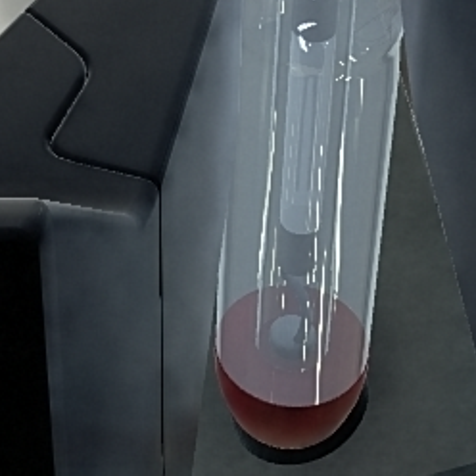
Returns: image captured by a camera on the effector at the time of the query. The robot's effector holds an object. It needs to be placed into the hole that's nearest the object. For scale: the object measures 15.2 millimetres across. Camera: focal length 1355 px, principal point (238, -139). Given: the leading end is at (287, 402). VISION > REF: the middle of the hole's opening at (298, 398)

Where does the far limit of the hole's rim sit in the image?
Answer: (275, 345)

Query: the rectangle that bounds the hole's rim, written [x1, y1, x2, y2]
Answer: [230, 337, 368, 465]

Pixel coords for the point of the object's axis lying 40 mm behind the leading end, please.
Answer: (310, 89)

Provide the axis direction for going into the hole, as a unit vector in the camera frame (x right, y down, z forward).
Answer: [0.28, 0.81, 0.52]

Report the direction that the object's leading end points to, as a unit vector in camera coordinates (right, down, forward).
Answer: [-0.03, 0.87, 0.49]

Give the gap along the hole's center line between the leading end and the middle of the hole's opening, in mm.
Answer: 15.2 mm

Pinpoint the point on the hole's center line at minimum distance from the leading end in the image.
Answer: (262, 314)

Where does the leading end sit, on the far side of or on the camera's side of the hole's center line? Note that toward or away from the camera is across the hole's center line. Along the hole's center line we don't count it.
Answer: camera's side

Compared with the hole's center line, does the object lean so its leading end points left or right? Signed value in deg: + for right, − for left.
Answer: -18
